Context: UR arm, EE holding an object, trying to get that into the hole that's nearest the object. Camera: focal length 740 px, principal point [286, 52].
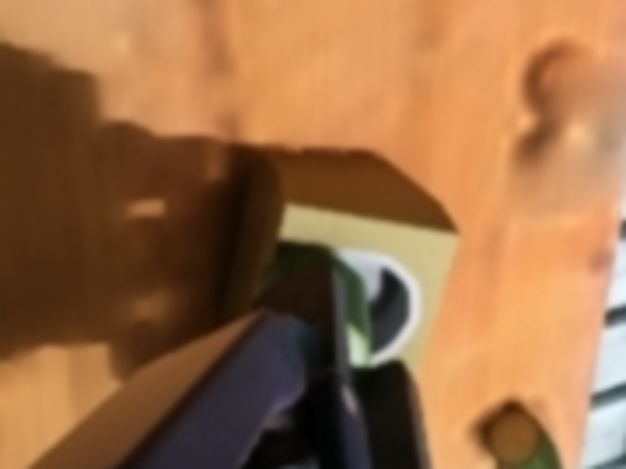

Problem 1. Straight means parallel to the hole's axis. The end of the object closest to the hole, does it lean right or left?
It leans right.
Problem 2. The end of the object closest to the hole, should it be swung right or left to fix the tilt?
It should be swung left.
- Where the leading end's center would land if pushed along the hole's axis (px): [308, 291]
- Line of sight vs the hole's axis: 35°
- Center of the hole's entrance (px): [352, 311]
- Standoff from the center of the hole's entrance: 3.7 mm
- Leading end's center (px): [310, 298]
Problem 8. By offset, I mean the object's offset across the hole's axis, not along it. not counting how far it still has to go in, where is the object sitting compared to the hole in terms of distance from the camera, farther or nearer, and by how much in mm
nearer, 9.6 mm
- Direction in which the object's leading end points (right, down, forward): [0.06, -0.32, 0.94]
